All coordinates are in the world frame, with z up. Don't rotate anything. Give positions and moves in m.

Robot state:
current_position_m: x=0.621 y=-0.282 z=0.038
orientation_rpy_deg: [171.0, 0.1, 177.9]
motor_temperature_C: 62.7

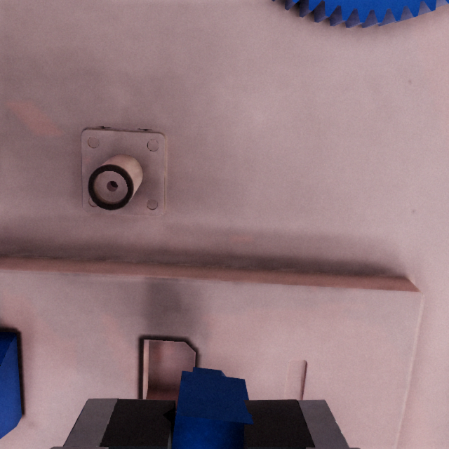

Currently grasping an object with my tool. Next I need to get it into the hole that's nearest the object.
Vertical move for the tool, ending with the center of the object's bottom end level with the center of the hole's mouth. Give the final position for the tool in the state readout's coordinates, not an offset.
x=0.621 y=-0.282 z=0.029

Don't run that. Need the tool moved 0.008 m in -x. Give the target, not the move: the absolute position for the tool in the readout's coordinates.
x=0.613 y=-0.282 z=0.038
